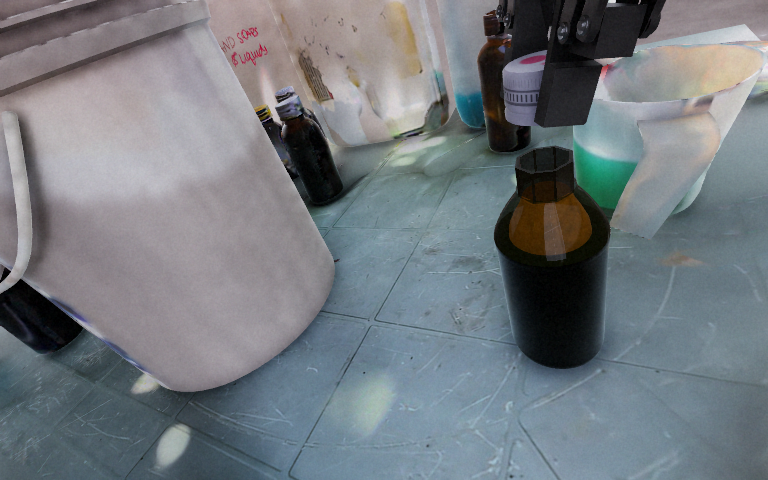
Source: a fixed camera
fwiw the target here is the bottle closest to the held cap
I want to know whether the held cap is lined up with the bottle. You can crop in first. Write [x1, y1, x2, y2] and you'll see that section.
[430, 20, 620, 210]
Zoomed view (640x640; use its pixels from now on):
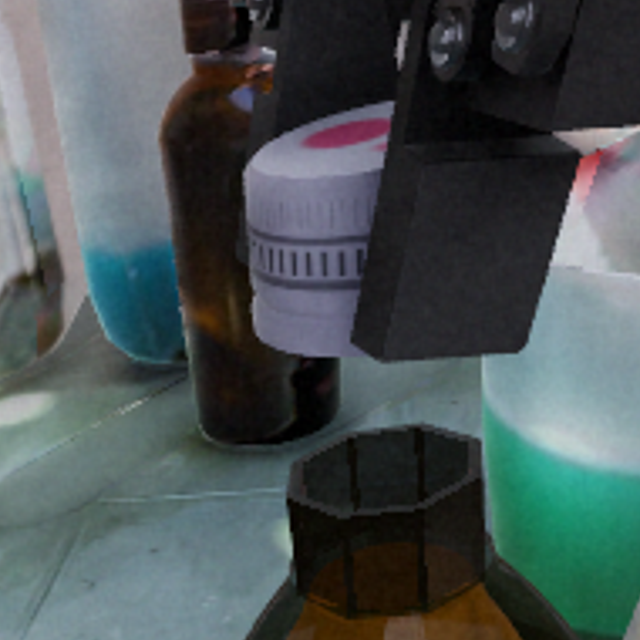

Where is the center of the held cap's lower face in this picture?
(387, 304)

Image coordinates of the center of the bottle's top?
(383, 467)

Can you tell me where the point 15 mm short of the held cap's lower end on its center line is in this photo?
(383, 167)

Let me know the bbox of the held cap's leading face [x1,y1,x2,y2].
[253, 256, 531, 357]

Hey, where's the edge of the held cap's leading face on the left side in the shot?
(253, 325)

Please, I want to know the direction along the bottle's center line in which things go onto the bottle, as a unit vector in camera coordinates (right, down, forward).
[0.30, 0.77, 0.56]

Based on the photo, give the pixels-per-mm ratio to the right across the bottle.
8.9

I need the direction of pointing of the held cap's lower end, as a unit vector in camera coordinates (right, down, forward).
[0.27, 0.79, 0.56]

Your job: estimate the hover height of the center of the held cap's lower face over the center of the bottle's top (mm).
20.5 mm

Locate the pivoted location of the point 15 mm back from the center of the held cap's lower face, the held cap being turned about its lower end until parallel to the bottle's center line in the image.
(378, 169)

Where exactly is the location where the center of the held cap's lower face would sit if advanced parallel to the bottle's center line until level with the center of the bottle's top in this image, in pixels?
(397, 464)

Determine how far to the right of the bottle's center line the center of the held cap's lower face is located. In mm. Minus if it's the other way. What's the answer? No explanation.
1.6

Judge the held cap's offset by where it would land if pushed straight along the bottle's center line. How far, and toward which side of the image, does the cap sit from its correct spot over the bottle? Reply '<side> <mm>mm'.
right 1.6mm

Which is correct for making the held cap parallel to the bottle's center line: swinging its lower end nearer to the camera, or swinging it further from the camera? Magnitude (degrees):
further, 1 deg

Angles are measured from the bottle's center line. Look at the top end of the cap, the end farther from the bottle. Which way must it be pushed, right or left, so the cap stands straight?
Left

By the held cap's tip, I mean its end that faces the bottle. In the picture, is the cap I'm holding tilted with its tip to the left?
Yes
